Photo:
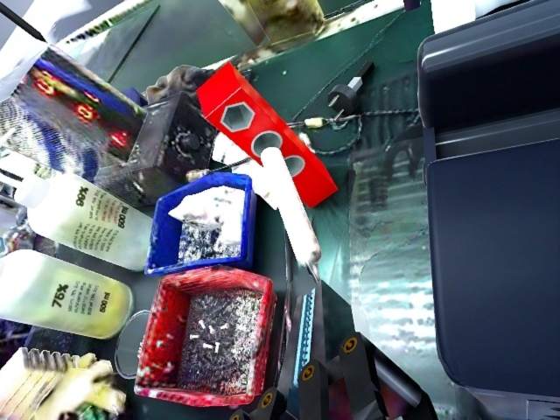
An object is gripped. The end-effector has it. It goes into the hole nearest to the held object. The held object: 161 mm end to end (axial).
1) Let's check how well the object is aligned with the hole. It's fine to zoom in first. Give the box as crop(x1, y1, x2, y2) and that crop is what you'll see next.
crop(210, 110, 330, 230)
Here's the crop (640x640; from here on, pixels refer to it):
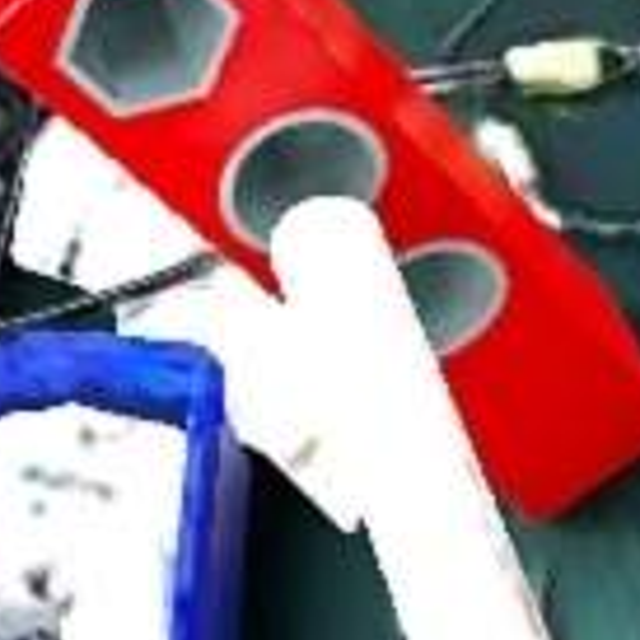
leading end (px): (319, 230)
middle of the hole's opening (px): (302, 184)
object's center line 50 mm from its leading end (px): (411, 462)
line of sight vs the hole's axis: 41°
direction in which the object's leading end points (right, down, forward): [-0.27, -0.72, 0.64]
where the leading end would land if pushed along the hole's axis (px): (304, 198)
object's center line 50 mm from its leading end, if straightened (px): (423, 462)
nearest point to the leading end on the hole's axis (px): (316, 216)
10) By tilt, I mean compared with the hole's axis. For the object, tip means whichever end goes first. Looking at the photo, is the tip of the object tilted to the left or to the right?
To the right.
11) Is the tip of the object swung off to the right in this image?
Yes.
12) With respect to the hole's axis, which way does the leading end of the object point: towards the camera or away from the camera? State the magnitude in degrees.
away, 1°
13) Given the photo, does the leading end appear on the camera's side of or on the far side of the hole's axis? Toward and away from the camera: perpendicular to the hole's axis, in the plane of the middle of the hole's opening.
far side
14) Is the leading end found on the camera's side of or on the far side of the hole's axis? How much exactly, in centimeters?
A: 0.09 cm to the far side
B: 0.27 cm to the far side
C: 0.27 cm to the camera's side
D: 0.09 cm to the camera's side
B
